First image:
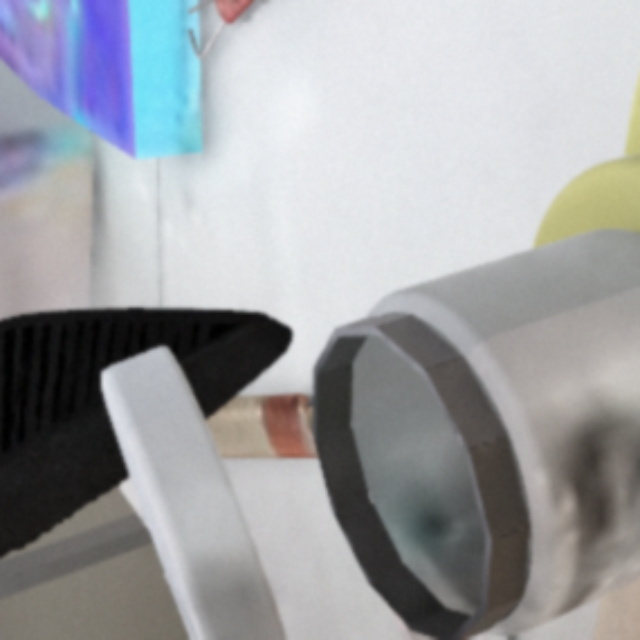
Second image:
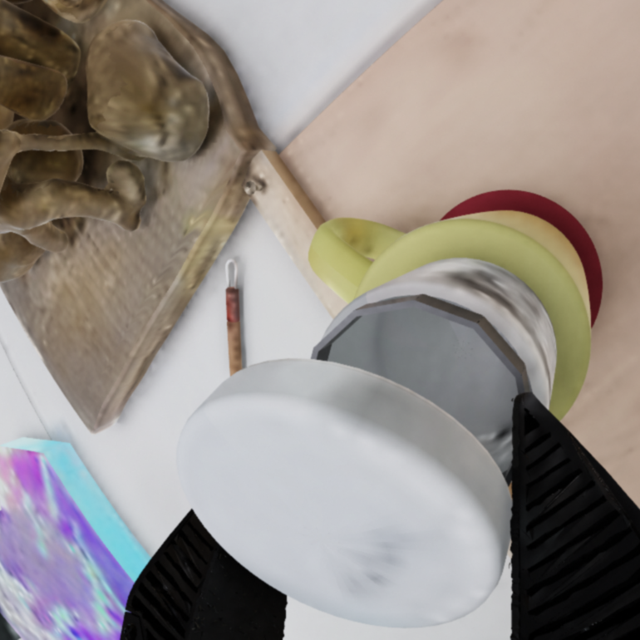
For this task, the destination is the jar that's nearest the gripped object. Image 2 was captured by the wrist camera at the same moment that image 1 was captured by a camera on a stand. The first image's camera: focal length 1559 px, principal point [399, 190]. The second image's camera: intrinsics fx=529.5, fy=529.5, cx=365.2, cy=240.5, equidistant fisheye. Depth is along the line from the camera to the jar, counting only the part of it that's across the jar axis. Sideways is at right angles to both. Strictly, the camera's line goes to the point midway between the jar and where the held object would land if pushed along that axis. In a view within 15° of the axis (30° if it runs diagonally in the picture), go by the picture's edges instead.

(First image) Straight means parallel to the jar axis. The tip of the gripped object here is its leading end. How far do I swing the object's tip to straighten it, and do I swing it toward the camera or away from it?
15.9°, away from the camera

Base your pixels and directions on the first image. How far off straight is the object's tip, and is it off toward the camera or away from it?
15.9°, toward the camera

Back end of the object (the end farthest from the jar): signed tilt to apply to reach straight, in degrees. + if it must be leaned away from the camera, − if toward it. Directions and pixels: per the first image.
-15.9°

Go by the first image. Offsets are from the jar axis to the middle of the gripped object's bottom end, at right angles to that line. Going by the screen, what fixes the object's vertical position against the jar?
Bring it lower

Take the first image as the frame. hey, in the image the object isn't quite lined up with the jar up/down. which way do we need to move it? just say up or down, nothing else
down

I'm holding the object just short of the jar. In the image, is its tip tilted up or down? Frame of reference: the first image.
Up

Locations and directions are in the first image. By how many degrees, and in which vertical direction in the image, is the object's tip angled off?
1.6° up

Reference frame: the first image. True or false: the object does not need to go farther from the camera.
True

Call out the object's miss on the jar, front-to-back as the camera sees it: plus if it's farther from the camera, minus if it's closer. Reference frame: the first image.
+5 mm

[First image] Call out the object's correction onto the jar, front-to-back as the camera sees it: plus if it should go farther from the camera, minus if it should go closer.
-5 mm
